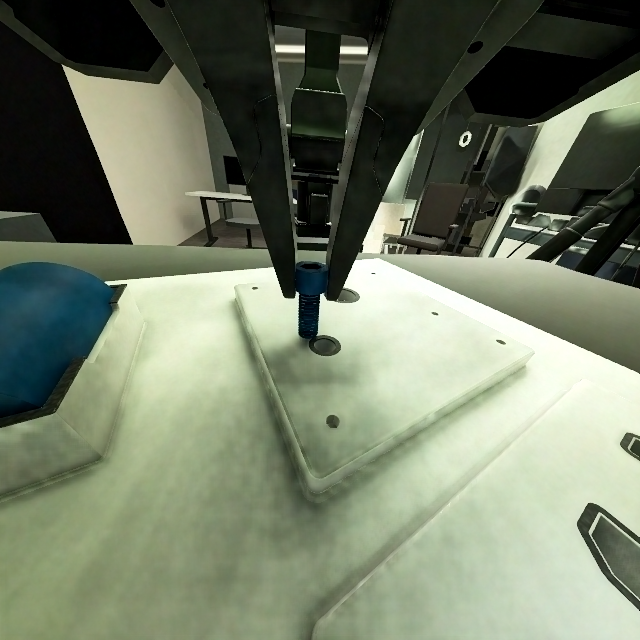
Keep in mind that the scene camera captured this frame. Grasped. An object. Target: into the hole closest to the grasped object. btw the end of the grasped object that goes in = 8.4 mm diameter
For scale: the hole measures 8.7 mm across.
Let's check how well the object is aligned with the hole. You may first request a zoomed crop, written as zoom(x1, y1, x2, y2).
zoom(270, 270, 380, 380)
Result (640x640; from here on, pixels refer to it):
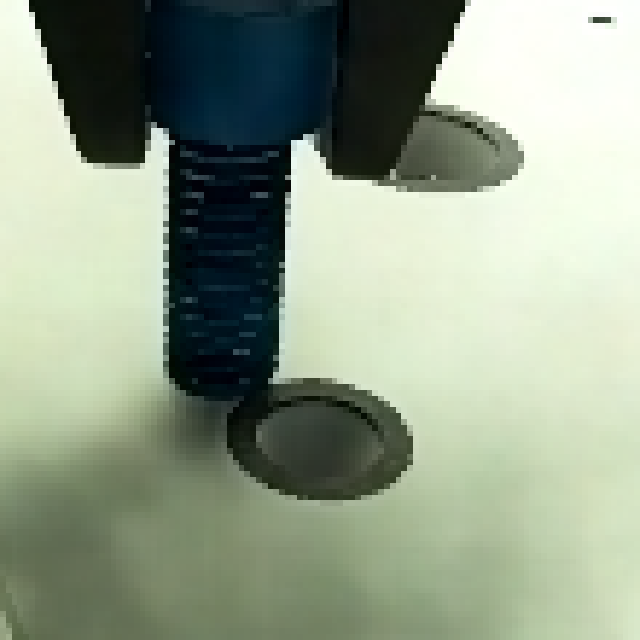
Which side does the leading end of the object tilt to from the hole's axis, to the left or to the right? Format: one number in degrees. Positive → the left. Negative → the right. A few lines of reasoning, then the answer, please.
Leading end at (221, 370)
20 mm back along its center line: (236, 116)
If it were straight, that would be at (236, 118)
The difference has a component of 0.4 px to the left
At about 15.71 px/mm, that's 0.4 / 15.71 = 0.0 mm
Its tail end leans asin(0.0 / 20) = 0° that way
=> 0
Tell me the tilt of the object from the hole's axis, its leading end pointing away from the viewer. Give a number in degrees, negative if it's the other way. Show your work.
Leading end at (221, 370)
20 mm back along its center line: (236, 116)
If it were straight, that would be at (236, 118)
The difference has a component of 2.0 px away from the viewer
At about 6.68 px/mm, that's 2.0 / 6.68 = 0.3 mm
Its tail end leans asin(0.3 / 20) = 1° that way, so its leading end points toward the viewer
=> -1
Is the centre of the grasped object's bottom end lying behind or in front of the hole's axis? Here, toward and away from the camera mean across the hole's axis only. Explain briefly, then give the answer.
Leading end at (221, 370), hole at (319, 435)
Gap along the axis ≈ 0.7 mm
Pushed straight in, it lands at (220, 377)
Its miss has a component of 49.2 px away from the viewer
Scale that way ≈ 8.78 px/mm
Offset = 49.2 / 8.78 = 5.6 mm
=> behind
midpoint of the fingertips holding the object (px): (252, 157)
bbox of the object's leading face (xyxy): [163, 338, 278, 404]
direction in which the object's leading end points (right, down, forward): [-0.08, 0.85, 0.53]
